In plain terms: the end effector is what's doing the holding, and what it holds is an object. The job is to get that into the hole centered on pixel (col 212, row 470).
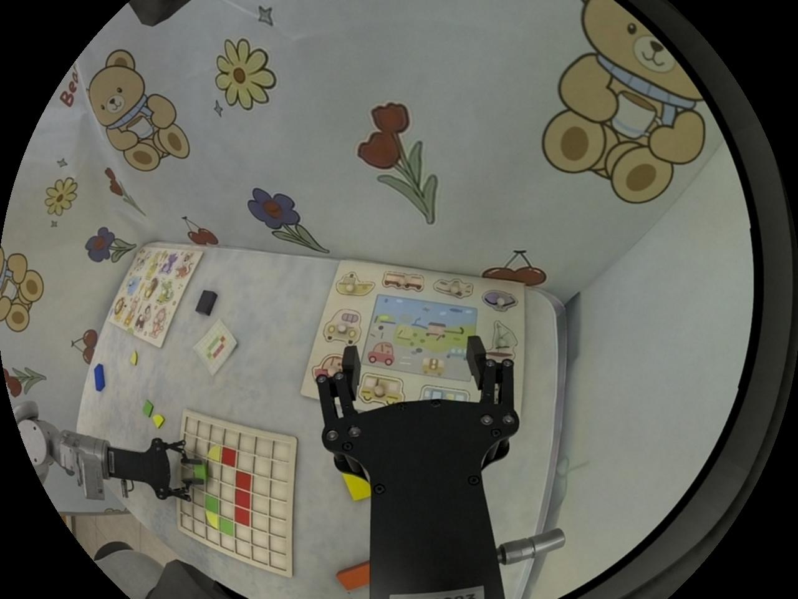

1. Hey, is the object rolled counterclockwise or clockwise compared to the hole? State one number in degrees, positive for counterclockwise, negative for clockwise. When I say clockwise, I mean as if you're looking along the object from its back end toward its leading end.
11
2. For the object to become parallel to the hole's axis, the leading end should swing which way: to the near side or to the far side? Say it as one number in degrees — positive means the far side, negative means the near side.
5
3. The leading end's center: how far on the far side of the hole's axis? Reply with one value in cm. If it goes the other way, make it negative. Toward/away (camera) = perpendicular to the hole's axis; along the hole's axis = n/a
1.43
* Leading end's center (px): [201, 471]
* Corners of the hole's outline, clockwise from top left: [207, 459], [219, 464], [218, 480], [206, 475]
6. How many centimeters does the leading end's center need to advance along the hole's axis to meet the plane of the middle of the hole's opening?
Unclear at this size: about 0.00 to 2.30 cm. A closer look would help.
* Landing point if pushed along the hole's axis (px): [206, 470]
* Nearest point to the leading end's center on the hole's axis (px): [207, 470]
